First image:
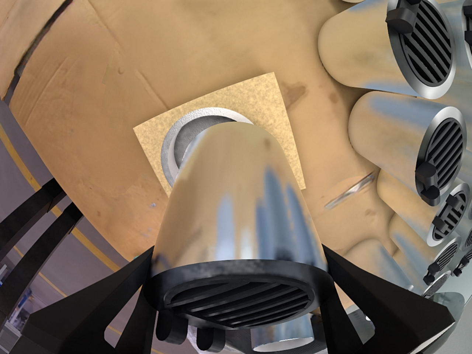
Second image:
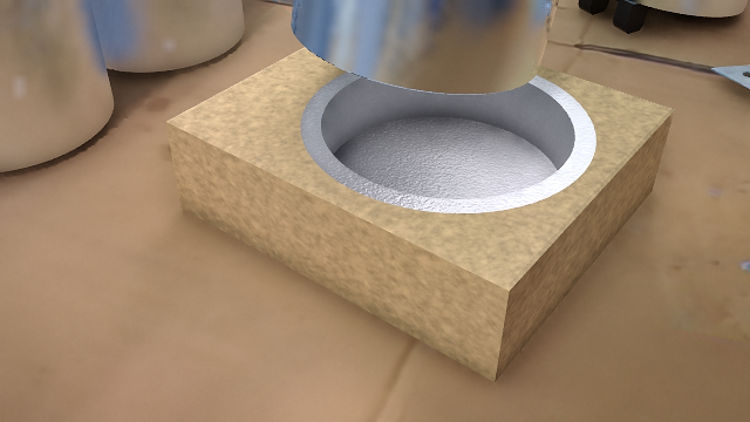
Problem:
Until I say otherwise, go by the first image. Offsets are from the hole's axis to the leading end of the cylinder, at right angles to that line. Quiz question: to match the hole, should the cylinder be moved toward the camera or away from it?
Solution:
Away from it
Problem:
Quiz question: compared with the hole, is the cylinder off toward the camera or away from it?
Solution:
Toward it
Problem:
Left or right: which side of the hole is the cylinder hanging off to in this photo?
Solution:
right
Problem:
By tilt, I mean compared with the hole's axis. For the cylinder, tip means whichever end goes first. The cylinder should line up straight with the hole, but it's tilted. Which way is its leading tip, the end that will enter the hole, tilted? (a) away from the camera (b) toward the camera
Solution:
b
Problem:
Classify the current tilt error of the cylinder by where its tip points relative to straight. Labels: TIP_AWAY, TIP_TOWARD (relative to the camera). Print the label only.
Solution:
TIP_TOWARD
